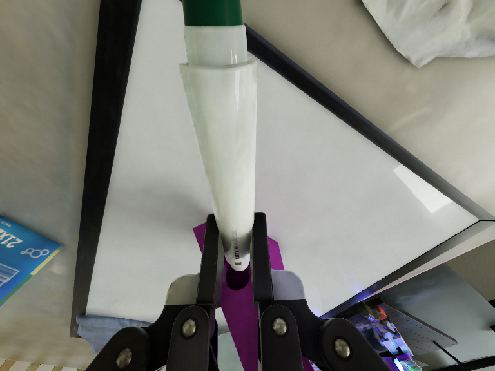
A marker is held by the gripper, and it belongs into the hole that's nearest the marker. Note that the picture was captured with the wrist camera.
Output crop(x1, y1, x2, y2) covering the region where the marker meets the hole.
crop(160, 190, 280, 310)
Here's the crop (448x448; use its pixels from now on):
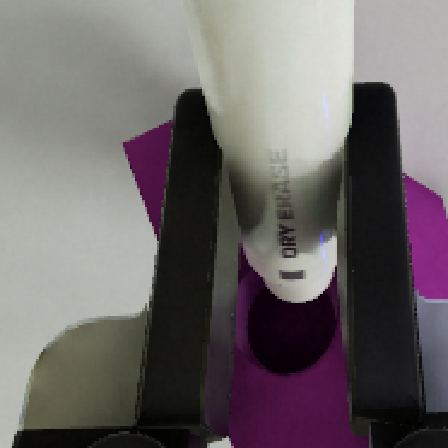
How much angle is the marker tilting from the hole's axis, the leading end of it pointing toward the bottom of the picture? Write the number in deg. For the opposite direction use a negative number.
+13
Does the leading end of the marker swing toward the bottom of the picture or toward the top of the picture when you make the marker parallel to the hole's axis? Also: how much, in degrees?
13° up
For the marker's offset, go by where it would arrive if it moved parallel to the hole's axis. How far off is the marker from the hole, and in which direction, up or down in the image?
7.3 mm up
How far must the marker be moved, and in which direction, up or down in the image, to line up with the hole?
7.3 mm down
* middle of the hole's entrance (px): [284, 312]
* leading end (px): [298, 266]
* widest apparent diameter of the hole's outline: 120 px
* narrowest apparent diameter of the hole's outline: 106 px
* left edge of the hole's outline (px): [231, 312]
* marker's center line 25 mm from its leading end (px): [291, 201]
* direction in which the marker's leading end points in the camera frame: [0.01, 0.71, 0.70]
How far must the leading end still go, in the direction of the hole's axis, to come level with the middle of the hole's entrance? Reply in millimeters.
Unclear from nearly end-on: about 0 to 4 mm. A side view would settle it.
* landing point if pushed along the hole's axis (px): [298, 267]
